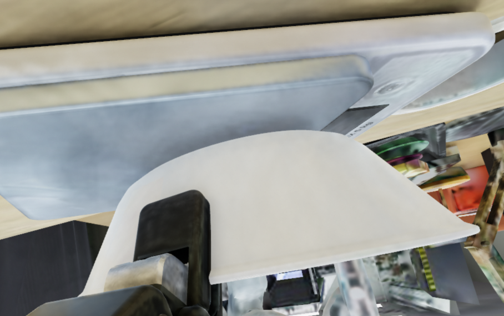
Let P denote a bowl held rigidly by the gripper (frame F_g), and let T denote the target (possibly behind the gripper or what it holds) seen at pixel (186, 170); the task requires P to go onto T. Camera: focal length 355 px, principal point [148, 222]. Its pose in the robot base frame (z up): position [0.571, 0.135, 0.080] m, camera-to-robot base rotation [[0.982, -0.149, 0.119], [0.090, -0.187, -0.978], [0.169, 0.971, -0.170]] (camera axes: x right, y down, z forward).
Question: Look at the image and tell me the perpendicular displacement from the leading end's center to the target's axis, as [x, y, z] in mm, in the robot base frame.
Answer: [-17.1, -14.0, 0.0]
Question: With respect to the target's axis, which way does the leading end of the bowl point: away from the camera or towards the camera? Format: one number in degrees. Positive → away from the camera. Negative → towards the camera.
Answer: -1
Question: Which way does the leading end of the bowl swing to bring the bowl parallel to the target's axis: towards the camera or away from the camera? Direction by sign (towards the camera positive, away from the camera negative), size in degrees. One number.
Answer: -1
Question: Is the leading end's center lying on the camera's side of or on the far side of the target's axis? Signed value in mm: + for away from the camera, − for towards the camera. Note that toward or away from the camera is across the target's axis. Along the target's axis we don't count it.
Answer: -8
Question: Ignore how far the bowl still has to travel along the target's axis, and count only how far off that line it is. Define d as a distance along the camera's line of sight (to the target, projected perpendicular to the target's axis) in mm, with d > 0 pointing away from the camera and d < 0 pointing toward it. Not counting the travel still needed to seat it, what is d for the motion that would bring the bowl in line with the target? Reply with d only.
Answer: 8
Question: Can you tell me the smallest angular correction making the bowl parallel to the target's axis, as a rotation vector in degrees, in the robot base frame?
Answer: [-1, -1, 0]
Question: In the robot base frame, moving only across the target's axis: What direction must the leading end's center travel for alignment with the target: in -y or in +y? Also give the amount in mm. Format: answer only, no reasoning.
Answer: 14 mm -y
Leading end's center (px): [229, 169]
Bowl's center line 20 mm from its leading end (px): [238, 210]
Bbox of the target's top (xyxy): [47, 74, 395, 216]
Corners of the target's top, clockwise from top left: [47, 112], [395, 74], [241, 193], [87, 216]
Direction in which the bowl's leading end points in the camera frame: [-0.18, -0.97, 0.15]
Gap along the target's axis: 7 mm
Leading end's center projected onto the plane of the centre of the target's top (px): [226, 156]
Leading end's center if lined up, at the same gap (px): [188, 183]
